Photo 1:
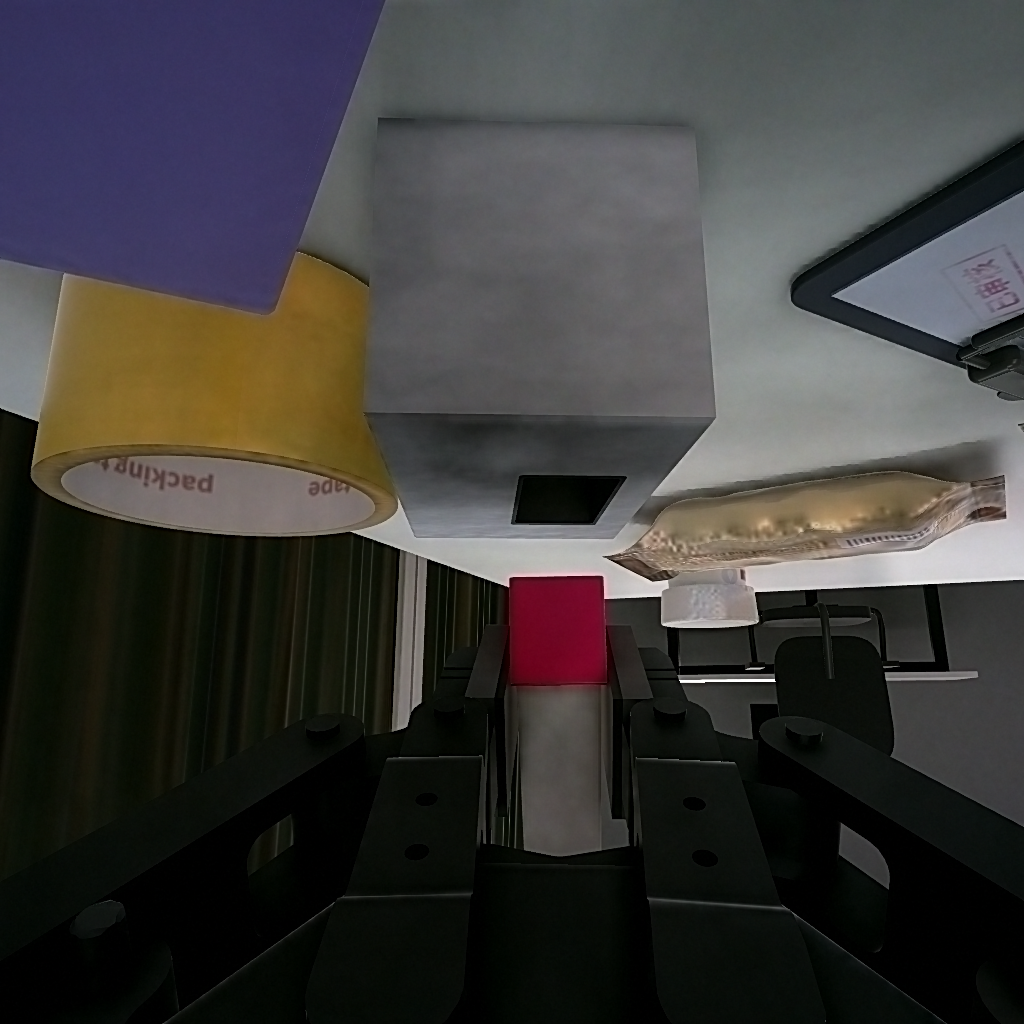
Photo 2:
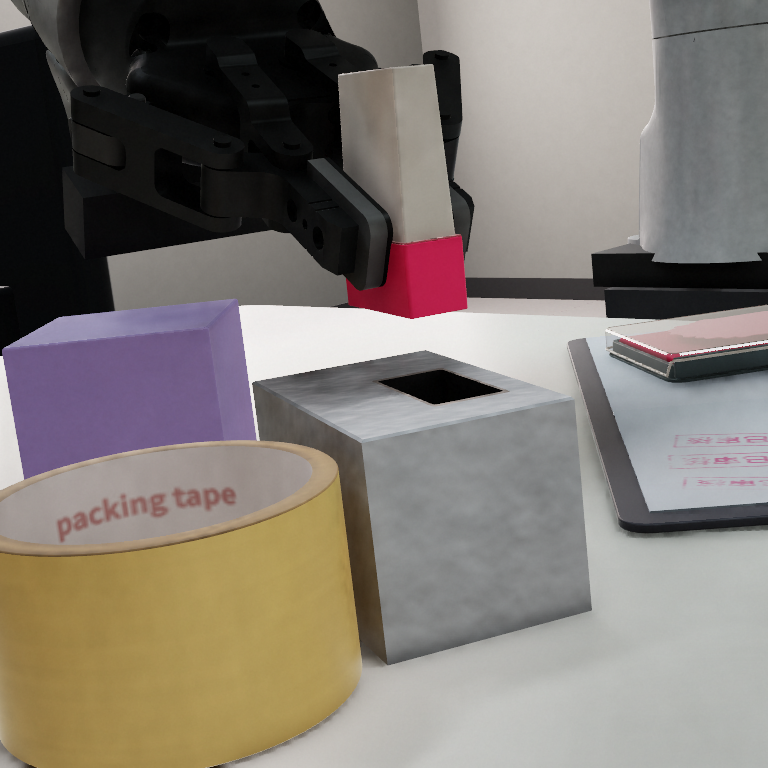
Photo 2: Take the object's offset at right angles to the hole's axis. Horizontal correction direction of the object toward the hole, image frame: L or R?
R

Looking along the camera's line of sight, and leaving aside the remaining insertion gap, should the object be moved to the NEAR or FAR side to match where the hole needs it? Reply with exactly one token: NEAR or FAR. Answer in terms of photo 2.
NEAR
